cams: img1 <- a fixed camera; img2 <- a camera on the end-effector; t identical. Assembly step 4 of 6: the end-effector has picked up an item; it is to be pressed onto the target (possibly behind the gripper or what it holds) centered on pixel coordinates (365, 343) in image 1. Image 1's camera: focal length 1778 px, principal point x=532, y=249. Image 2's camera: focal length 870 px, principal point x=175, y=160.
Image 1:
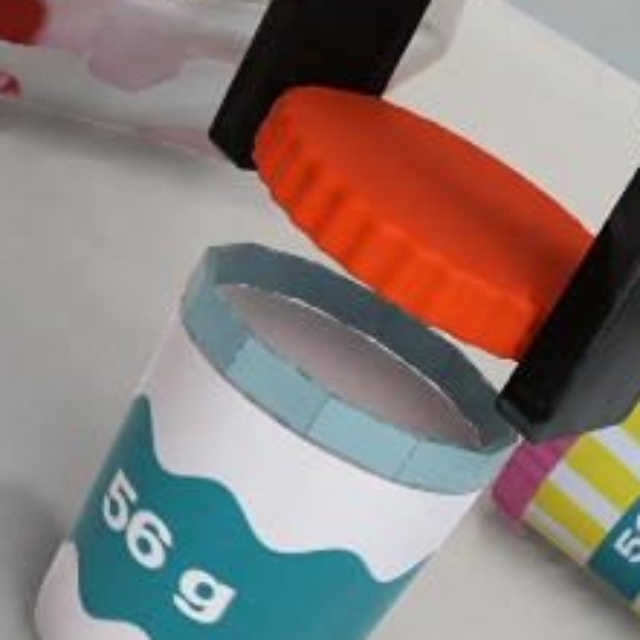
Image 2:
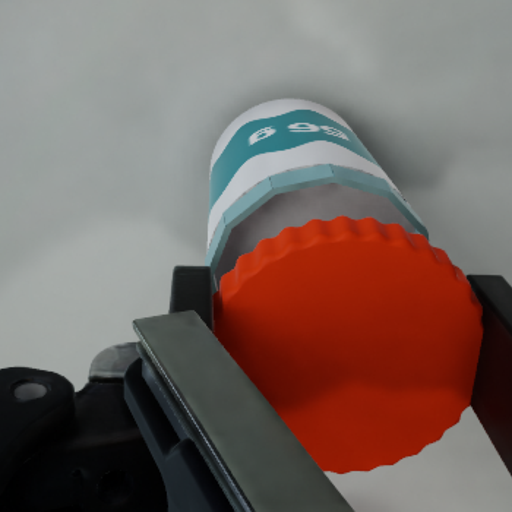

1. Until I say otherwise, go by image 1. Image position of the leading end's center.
x=432, y=247
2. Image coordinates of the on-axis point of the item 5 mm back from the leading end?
x=452, y=215
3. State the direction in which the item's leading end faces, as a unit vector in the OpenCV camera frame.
[-0.52, 0.80, 0.28]
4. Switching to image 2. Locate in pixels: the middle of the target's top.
x=320, y=279
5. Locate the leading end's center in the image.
x=338, y=338
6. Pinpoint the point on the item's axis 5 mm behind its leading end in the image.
x=342, y=353
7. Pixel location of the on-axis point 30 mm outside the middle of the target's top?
x=350, y=376
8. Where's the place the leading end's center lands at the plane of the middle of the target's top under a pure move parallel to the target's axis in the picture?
x=324, y=296
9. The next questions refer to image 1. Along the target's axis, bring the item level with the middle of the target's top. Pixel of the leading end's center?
x=376, y=338
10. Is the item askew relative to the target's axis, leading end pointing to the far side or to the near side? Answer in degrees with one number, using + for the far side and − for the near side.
4
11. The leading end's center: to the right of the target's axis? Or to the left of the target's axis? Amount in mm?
Right, 1 mm
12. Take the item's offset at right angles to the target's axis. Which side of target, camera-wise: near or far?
Far.
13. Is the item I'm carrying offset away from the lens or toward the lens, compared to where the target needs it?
It's offset away from the lens.
